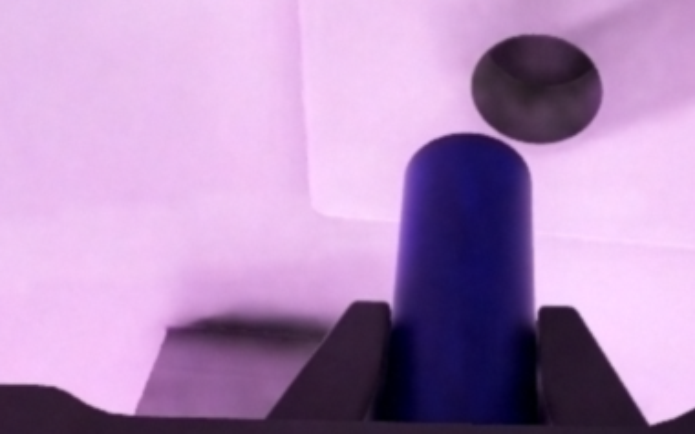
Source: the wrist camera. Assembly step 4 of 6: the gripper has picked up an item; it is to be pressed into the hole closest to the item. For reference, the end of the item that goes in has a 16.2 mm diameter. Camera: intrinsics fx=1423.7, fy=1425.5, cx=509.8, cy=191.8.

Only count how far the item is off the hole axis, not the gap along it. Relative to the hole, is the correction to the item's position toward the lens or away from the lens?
Toward the lens
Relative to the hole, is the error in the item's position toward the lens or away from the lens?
Away from the lens
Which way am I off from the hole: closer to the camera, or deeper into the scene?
Deeper into the scene.
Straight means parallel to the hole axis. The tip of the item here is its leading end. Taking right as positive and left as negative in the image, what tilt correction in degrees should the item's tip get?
5°
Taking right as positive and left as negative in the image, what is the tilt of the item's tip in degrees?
-5°
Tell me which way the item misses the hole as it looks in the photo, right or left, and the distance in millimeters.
Left, 6.8 millimeters
